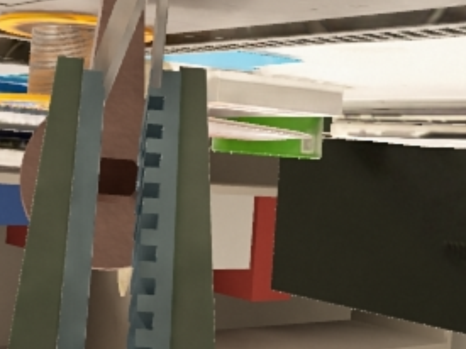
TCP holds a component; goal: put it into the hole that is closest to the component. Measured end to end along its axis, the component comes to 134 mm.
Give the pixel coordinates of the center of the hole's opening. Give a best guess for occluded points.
(109, 180)
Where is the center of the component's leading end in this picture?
(101, 192)
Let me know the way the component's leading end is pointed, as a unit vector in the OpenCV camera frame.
[-0.09, 0.31, 0.95]
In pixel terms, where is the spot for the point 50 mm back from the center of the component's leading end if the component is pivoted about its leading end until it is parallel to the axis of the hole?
(114, 206)
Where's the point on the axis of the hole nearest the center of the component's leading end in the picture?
(110, 180)
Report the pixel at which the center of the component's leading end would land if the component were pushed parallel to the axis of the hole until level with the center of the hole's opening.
(100, 191)
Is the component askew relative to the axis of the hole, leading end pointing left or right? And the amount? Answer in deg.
left, 0.8°
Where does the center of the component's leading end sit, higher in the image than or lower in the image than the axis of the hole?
lower
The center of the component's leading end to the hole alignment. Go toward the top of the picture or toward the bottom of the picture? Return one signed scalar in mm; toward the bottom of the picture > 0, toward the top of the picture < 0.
-2.5
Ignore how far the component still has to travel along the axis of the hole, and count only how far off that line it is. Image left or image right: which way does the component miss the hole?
Image left
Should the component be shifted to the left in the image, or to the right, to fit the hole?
It should be shifted to the right.
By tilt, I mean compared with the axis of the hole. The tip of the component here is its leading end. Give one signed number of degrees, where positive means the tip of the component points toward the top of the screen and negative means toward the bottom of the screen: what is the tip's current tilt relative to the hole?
-15.5
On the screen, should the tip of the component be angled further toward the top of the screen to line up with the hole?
Yes
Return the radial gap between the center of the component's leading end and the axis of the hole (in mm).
3.3 mm
